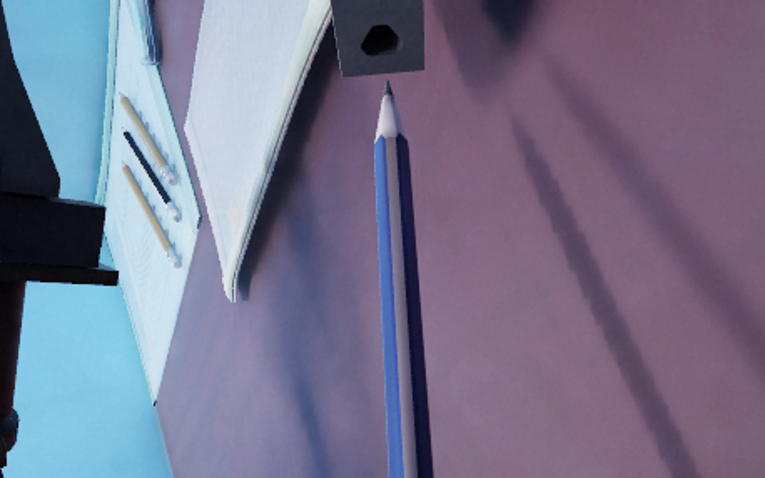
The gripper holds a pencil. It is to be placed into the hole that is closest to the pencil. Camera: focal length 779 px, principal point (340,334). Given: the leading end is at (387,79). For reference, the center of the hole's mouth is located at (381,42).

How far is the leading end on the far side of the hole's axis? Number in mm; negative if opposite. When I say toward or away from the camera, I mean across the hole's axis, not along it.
4
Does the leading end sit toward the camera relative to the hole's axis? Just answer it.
No
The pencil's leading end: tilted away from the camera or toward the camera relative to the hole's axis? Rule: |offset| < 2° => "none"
Away
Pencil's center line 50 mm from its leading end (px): (398,267)
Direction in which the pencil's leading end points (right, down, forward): [-0.01, -0.86, 0.50]
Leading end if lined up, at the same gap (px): (382,66)
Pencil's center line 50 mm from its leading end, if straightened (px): (396,279)
